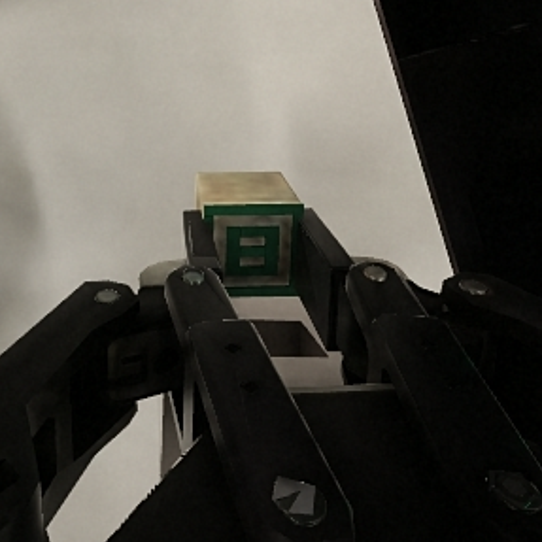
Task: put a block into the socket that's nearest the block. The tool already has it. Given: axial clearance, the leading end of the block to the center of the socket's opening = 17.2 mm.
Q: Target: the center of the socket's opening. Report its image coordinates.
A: x=265, y=336
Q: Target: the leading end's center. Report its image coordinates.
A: x=243, y=272
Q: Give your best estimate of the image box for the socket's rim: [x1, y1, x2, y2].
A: [210, 318, 329, 357]
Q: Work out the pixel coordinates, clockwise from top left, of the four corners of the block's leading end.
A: x=194, y=251, x=277, y=250, x=299, y=296, x=202, y=298
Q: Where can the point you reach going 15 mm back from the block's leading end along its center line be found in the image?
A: x=244, y=227
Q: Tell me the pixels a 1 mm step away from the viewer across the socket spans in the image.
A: 1.2
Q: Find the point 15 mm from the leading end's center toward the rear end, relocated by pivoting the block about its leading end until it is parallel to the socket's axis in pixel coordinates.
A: x=244, y=223
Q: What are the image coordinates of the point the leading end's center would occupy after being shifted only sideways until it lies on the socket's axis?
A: x=266, y=277
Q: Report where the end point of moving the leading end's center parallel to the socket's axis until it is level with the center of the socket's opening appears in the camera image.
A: x=241, y=329
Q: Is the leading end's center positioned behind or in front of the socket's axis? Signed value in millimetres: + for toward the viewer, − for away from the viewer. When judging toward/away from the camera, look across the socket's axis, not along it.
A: -4.6
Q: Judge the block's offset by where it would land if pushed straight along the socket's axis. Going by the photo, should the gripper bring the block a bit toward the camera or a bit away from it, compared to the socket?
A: A bit toward the camera, 4.6 mm.
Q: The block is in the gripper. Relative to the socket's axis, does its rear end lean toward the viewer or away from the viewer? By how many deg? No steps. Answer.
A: toward, 15.3°
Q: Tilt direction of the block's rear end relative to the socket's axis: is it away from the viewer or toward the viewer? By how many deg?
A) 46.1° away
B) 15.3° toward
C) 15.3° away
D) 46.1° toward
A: B
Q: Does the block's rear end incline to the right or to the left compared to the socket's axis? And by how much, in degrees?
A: right, 0.7°
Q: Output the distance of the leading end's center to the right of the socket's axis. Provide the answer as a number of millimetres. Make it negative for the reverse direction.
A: -7.1
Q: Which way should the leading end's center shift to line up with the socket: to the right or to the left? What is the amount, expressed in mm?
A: right, 7.1 mm
